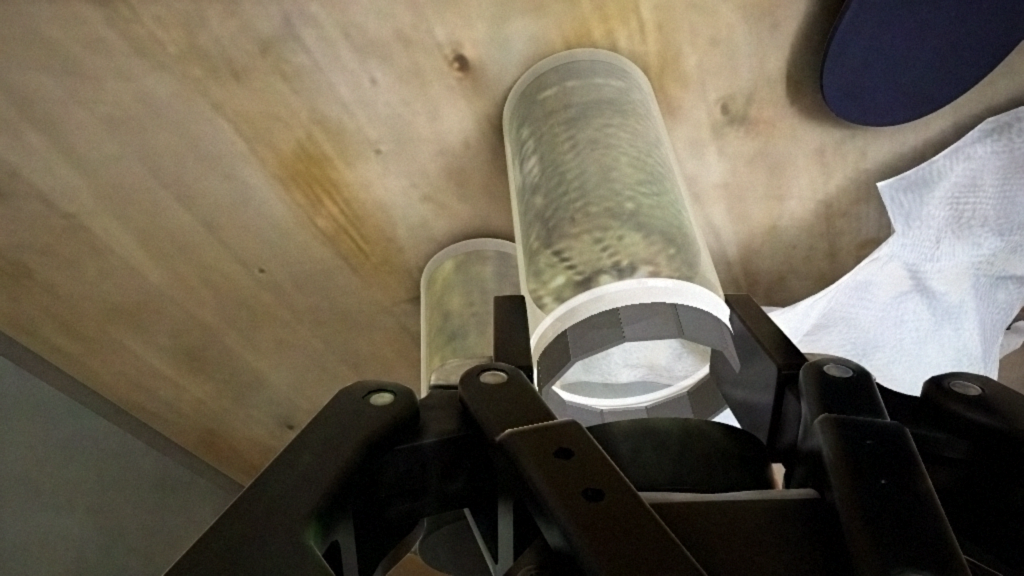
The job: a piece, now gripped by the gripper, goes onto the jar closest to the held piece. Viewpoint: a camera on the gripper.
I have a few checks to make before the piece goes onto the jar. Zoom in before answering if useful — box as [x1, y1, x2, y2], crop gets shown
[470, 186, 860, 576]
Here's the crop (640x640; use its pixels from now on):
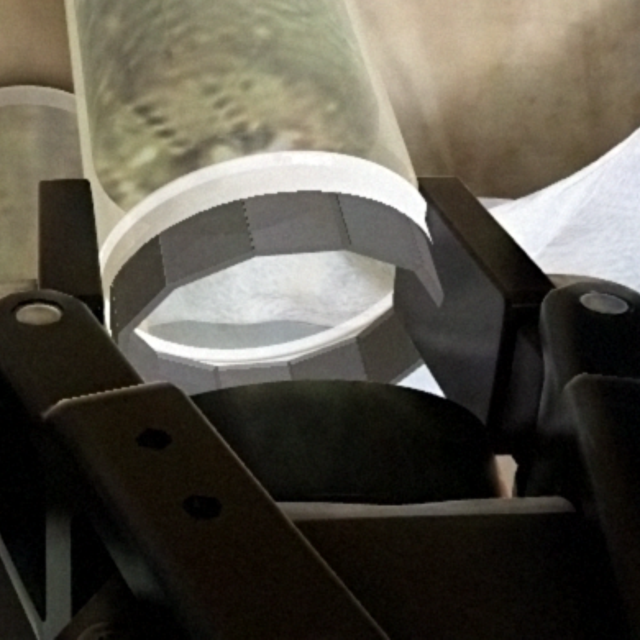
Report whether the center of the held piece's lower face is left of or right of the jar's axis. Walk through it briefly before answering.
Leading end at (277, 466), jar at (280, 347)
Gap along the axis ≈ 16.5 mm
Pushed straight on, it lands at (252, 352)
Its miss has a component of 29.1 px left
Scale that way ≈ 7.65 px/mm
Offset = 29.1 / 7.65 = 3.8 mm
Final answer: left
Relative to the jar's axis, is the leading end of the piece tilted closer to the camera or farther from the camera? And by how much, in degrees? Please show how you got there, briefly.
If it were straight, the piece would be seen about 64° from end-on
It's seen about 69° from end-on
Its rear end leans 69 - 64 = 5° farther from the camera, so its leading end points closer to the camera
Final answer: closer, 5 deg
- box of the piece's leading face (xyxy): [73, 378, 489, 533]
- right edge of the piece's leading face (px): (490, 442)
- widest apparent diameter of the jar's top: 338 px
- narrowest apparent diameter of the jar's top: 177 px
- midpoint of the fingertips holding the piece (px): (240, 236)
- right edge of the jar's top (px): (449, 311)
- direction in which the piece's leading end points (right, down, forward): [-0.03, -0.82, 0.57]
